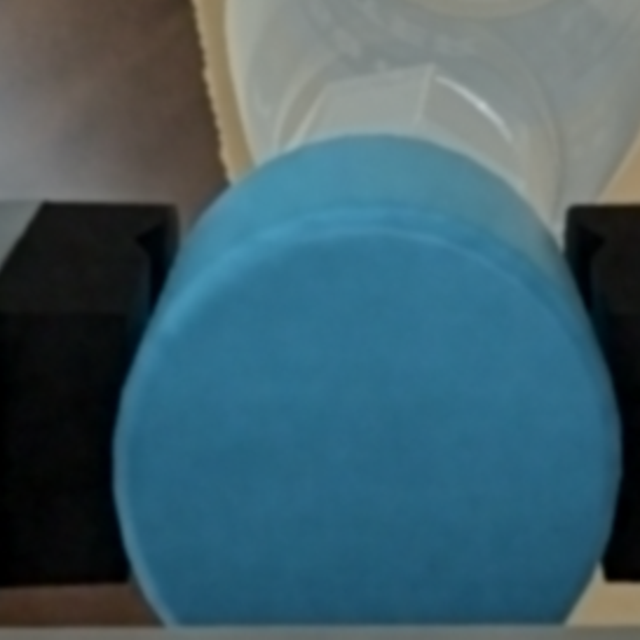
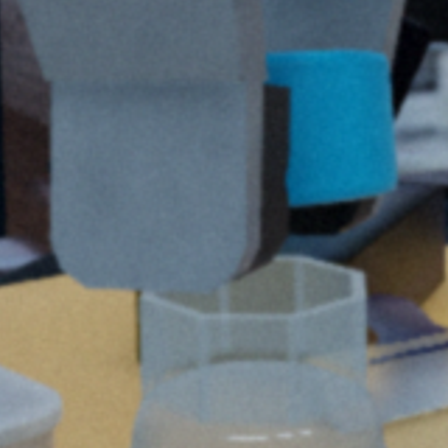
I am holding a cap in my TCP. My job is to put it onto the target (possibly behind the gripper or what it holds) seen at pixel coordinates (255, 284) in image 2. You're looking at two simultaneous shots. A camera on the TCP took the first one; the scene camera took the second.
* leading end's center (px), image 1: (370, 338)
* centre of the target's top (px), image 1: (396, 264)
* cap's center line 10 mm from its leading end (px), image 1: (369, 421)
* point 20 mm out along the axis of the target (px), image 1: (359, 439)
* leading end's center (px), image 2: (254, 201)
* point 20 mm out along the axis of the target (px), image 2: (252, 101)
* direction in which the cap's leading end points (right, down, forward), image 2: [0.07, 1.00, -0.07]
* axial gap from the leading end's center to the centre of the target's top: 9.3 mm
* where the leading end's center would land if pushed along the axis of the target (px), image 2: (256, 286)
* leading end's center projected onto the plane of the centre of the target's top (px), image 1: (386, 267)
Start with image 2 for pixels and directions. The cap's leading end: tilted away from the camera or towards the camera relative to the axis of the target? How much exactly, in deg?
9° towards
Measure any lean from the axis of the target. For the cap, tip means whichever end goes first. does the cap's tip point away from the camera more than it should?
no
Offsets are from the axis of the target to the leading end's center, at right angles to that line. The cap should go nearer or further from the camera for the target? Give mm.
Further, 0.9 mm.
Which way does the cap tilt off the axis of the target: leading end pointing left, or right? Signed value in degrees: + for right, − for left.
+3
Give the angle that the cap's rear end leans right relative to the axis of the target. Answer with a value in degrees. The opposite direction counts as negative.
-3
